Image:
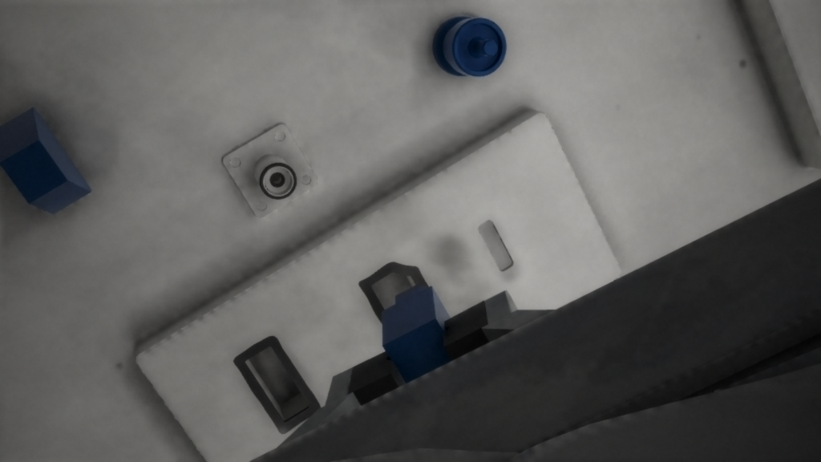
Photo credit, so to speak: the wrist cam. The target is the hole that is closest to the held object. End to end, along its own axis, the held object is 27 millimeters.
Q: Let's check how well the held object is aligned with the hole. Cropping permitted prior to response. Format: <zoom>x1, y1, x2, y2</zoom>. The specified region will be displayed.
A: <zoom>310, 160, 540, 390</zoom>
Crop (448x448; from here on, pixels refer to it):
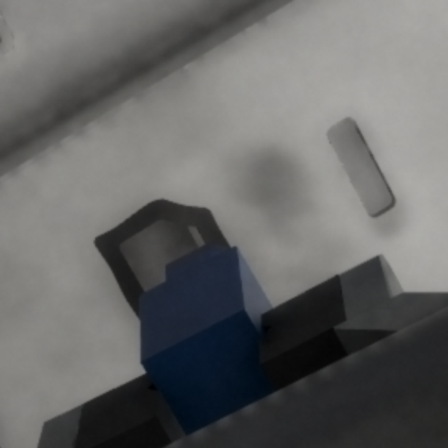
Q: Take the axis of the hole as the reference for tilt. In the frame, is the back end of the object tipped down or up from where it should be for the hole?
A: down
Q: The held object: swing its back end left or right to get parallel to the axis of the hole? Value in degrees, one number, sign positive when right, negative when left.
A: 13
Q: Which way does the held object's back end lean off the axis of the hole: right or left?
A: left
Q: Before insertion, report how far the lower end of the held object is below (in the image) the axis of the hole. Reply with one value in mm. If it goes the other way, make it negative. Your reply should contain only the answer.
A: -3.9
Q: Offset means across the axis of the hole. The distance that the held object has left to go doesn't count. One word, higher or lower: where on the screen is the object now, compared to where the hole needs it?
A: higher
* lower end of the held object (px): [229, 308]
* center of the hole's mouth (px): [184, 283]
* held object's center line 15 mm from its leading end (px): [235, 365]
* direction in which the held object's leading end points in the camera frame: [-0.03, -0.32, 0.95]
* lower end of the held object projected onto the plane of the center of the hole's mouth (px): [180, 254]
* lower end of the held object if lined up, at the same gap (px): [233, 340]
